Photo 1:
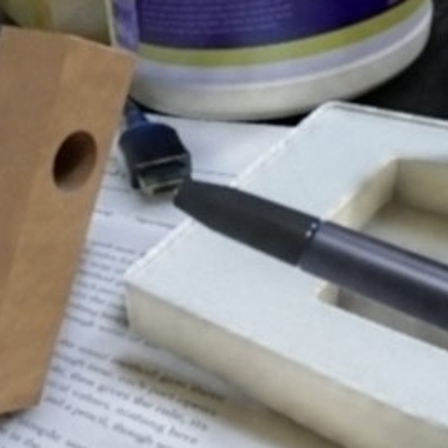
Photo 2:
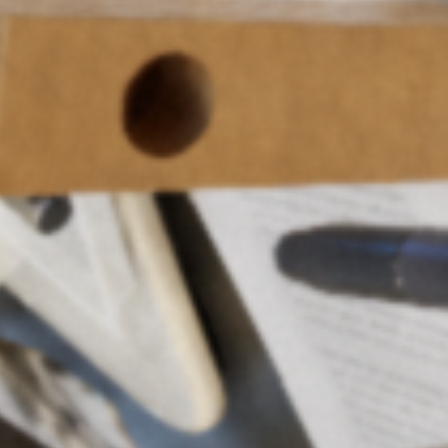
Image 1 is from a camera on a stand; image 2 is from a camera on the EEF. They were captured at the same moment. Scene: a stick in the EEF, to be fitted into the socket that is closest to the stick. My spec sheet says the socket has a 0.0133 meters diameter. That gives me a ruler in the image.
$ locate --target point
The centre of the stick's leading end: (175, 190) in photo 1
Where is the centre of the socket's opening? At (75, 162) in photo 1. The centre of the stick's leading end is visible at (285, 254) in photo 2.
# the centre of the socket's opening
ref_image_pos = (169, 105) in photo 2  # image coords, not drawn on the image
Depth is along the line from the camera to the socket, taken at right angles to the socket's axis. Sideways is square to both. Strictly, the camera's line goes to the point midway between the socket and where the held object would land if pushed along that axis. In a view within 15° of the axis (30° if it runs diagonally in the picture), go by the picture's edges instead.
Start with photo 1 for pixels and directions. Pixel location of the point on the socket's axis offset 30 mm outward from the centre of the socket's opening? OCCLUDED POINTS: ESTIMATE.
(205, 203)

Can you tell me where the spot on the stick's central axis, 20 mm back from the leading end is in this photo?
(300, 240)

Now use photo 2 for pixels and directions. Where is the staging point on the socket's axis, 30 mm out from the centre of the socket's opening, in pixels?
(311, 167)

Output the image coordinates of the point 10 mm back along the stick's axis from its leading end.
(346, 259)

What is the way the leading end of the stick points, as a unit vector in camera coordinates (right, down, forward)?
[-0.68, 0.05, 0.73]

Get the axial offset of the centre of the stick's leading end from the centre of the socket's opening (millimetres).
29.8

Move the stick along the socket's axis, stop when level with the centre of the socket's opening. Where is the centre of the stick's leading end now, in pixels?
(146, 184)

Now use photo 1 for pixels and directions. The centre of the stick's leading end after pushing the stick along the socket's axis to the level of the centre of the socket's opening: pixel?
(45, 149)

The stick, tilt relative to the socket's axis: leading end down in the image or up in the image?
up

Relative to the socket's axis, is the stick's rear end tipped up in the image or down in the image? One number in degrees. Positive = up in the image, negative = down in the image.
-4

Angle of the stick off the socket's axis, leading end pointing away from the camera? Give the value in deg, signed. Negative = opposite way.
-13

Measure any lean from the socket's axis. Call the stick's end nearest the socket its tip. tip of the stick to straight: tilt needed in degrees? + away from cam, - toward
+13°

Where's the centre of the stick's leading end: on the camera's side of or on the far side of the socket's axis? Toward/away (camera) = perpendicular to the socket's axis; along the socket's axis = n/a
camera's side

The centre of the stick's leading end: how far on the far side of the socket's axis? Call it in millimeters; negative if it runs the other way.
-10.0
